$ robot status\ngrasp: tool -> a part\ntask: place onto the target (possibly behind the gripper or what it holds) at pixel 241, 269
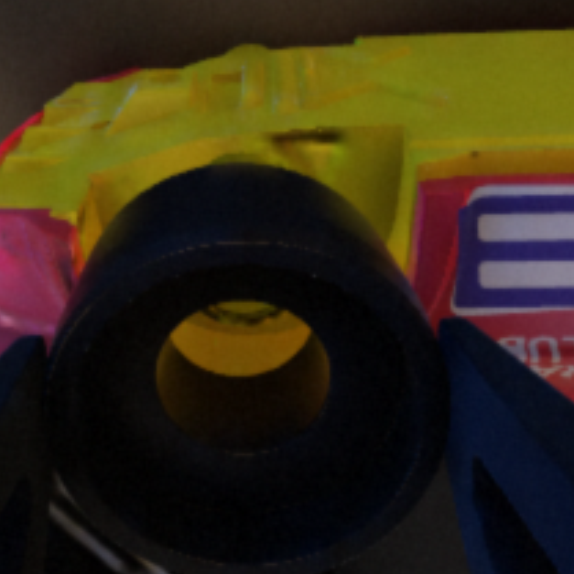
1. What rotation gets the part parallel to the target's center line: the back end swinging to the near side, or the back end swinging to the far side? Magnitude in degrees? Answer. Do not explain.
2.0° to the near side
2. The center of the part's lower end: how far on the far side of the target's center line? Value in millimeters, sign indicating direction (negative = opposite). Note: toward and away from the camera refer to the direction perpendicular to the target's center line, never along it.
0
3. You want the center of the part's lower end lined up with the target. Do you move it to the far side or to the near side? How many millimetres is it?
0 mm
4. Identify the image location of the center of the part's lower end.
x=238, y=308
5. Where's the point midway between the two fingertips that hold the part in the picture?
x=241, y=367
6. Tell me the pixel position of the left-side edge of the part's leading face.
x=80, y=301
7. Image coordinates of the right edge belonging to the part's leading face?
x=398, y=314
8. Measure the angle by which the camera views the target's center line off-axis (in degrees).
28.1
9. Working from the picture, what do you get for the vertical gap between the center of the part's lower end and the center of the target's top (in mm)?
11
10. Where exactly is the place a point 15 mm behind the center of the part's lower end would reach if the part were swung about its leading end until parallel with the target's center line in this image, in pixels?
x=235, y=373
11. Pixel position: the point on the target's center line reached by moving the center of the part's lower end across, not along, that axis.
x=239, y=307
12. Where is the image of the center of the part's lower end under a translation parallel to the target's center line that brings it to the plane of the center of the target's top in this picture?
x=240, y=270
